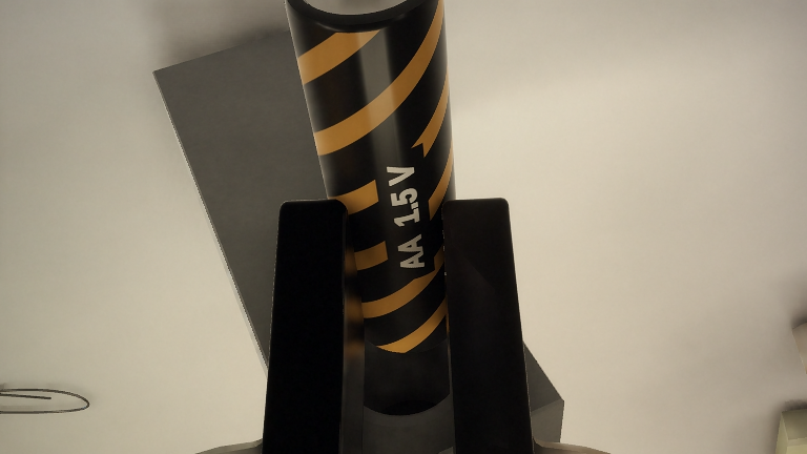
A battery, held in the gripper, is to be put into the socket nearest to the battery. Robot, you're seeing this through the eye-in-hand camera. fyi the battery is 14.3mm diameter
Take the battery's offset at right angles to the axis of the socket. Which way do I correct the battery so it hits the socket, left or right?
left
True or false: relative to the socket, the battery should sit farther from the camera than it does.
False
